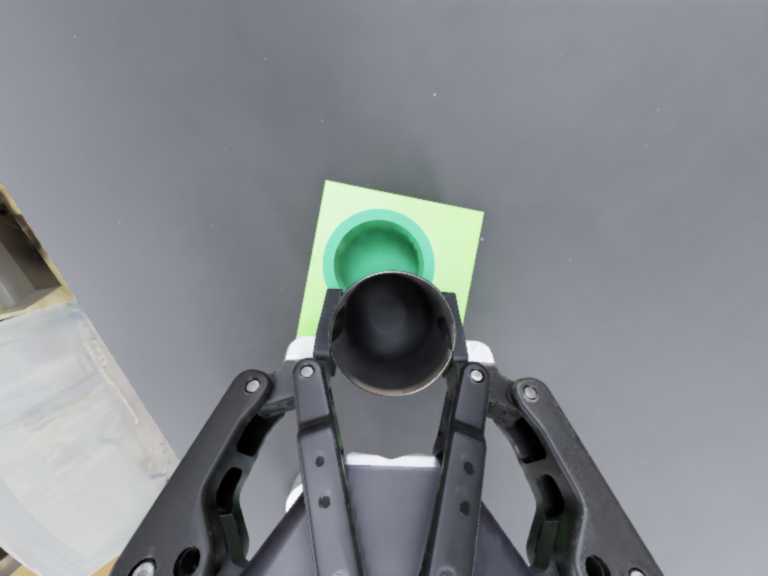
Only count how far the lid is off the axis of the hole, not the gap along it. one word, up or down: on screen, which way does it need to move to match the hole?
up

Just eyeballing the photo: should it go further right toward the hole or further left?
It should go further left.

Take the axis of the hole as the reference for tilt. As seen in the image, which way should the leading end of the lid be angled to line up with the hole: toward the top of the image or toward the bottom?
bottom
